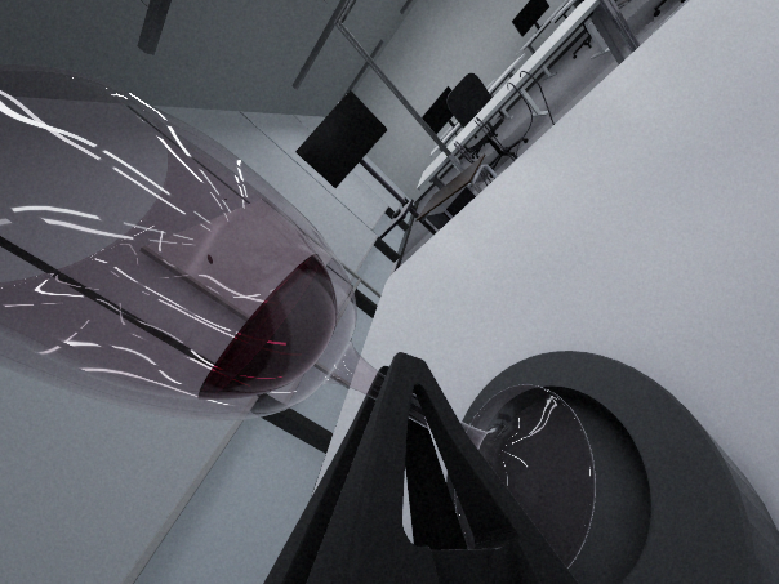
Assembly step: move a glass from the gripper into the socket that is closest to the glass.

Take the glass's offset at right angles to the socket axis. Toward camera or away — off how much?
7 mm away from the camera.
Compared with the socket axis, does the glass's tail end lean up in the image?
No
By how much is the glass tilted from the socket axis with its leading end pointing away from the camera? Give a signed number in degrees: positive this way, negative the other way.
-6.2
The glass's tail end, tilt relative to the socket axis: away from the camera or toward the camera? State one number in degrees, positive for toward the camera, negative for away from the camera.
-6.2
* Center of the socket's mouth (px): (543, 467)
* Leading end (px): (513, 466)
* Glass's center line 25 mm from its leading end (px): (471, 440)
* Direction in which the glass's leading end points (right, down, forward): [0.80, 0.57, 0.20]
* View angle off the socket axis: 35.0 degrees
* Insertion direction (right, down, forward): [0.72, 0.64, 0.28]
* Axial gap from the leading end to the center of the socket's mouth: 7 mm
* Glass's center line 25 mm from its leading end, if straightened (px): (476, 440)
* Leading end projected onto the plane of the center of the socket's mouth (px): (524, 473)
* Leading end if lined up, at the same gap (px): (533, 459)
